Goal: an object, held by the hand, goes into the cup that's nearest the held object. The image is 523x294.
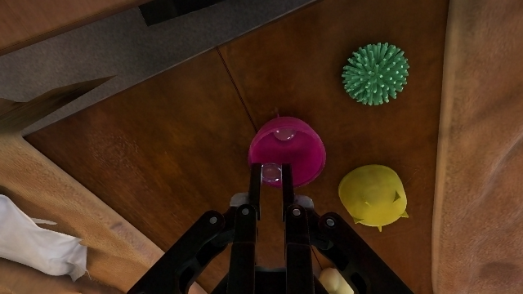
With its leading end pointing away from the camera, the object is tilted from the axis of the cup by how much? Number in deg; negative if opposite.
-5

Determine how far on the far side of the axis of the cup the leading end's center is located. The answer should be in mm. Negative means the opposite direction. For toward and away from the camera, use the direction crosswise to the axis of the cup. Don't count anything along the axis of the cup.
6.7

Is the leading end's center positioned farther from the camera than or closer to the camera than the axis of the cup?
farther

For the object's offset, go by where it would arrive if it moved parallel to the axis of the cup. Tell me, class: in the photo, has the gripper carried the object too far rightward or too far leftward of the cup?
It has carried it too far leftward.

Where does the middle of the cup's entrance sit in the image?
[286, 160]

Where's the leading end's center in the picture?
[270, 169]

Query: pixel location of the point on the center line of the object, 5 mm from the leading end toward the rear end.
[270, 174]

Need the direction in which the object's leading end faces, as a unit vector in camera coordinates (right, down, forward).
[0.03, -0.62, 0.78]

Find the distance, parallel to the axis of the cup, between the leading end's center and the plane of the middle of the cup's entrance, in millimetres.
2.1 mm

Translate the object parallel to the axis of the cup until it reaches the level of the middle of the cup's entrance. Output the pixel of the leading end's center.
[270, 168]

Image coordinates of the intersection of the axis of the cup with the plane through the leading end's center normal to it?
[286, 162]
